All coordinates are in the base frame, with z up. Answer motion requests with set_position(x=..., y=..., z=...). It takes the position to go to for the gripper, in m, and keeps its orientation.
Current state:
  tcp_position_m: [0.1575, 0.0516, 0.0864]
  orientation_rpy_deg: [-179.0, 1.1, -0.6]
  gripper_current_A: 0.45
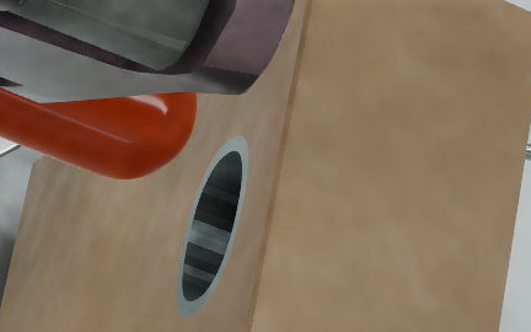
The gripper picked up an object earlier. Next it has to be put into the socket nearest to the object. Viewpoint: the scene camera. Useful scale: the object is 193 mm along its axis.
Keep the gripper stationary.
set_position(x=0.1575, y=0.0516, z=0.0864)
